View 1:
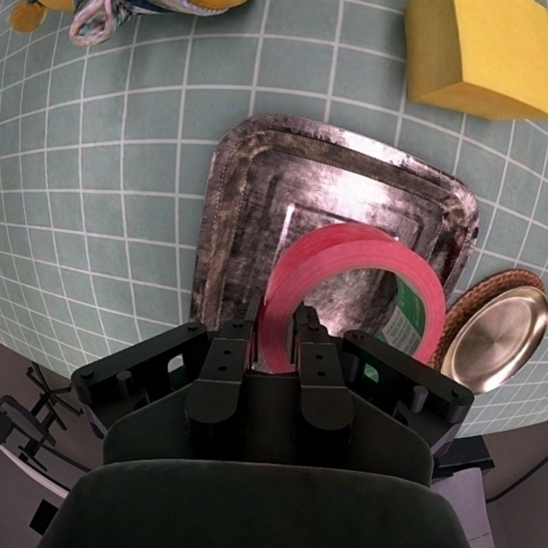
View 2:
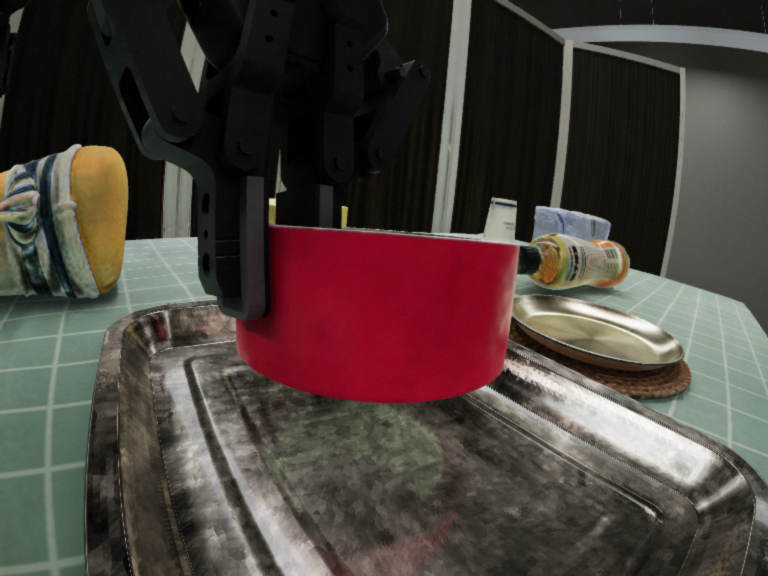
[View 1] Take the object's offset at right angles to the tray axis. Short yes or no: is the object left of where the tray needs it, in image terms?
No

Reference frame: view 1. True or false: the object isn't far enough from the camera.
True

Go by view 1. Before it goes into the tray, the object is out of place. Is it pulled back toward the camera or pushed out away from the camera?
Pulled back

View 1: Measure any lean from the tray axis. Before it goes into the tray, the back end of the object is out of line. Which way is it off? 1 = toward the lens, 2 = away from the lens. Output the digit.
1

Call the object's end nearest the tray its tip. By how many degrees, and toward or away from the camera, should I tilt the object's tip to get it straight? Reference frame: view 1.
4 degrees, toward the camera.

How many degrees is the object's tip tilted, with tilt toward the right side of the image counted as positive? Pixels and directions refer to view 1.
-4°
